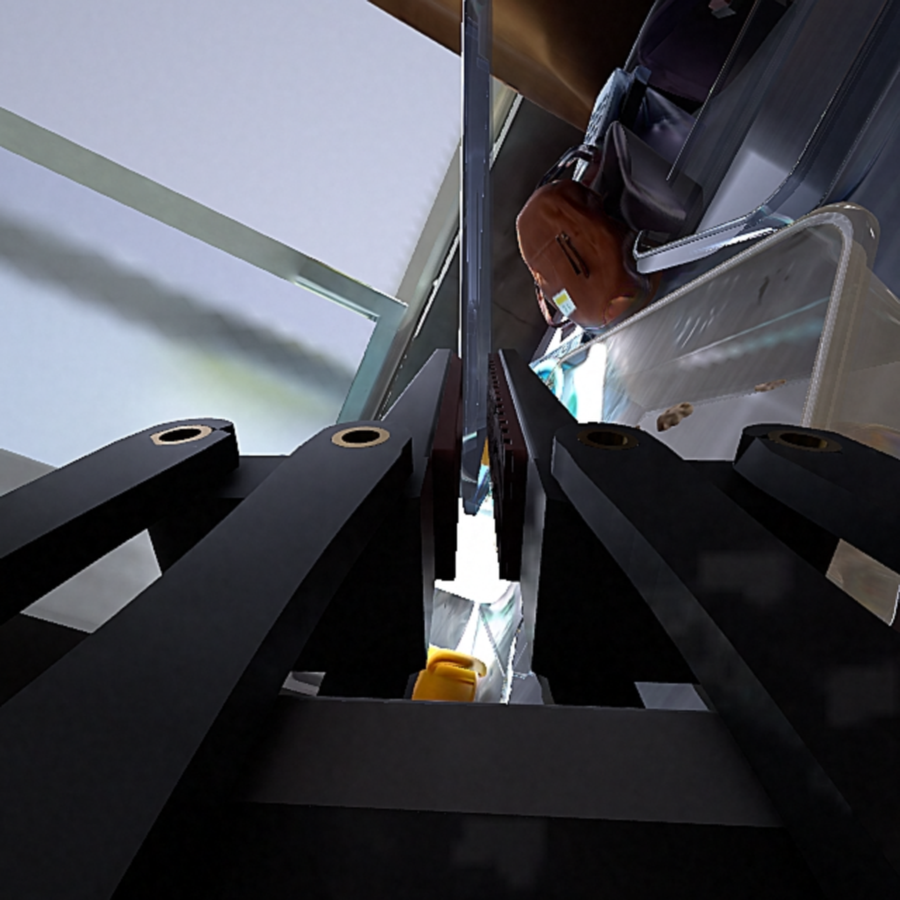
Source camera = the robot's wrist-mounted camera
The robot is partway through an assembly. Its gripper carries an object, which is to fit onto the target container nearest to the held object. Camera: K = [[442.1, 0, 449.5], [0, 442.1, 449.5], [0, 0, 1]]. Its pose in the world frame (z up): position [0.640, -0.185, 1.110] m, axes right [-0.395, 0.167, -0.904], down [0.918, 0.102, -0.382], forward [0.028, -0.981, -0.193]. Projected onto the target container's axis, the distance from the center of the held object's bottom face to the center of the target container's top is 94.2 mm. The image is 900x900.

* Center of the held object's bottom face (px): (482, 346)
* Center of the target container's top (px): (603, 435)
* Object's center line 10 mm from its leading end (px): (464, 346)
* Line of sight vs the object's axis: 89°
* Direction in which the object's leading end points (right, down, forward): [1.00, 0.01, -0.05]
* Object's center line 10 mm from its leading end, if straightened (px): (466, 338)
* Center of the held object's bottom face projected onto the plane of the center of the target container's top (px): (623, 414)
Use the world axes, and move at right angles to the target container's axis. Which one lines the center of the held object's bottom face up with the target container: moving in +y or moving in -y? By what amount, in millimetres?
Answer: 11.7 mm -y
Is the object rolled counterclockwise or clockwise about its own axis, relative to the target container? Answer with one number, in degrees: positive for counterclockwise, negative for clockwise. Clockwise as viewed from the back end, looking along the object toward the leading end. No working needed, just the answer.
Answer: 3
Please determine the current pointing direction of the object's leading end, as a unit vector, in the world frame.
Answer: [-0.39, 0.21, -0.90]
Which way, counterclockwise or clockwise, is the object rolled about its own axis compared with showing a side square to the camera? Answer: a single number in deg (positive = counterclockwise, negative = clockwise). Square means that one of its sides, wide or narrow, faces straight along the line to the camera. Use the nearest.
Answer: 24
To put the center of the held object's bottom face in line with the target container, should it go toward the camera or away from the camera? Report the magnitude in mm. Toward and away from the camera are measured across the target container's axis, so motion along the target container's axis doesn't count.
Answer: 8.9 mm away
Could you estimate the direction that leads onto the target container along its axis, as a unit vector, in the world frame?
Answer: [0.00, 0.00, -1.00]
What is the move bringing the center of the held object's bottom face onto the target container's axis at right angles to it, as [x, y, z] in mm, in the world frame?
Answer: [14.7, -11.7, 0.0]
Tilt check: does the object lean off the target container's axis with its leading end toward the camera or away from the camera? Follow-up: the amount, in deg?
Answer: 9° toward
